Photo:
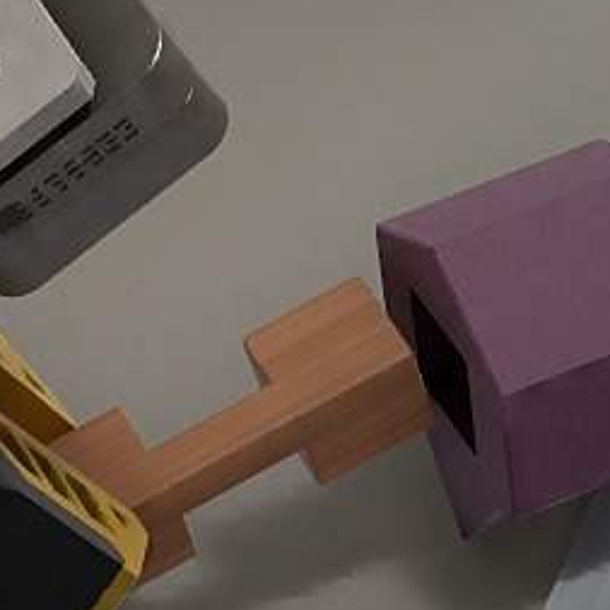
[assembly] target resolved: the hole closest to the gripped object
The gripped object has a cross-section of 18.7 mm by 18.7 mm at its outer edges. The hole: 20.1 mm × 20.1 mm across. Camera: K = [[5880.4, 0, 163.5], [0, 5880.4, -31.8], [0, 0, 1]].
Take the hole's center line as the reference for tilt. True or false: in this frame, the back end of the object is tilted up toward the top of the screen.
False
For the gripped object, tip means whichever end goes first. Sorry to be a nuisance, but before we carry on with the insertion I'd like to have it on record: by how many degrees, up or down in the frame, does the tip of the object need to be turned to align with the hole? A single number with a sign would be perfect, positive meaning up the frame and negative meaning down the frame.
-7.4°
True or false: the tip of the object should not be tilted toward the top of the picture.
True
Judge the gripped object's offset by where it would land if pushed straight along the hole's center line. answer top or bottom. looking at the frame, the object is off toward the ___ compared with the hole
top
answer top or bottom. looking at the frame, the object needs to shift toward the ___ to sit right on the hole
bottom
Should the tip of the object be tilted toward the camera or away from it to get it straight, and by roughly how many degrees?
Away from the camera, 7.7°
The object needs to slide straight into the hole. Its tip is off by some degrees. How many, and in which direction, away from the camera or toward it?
7.7 degrees, toward the camera.
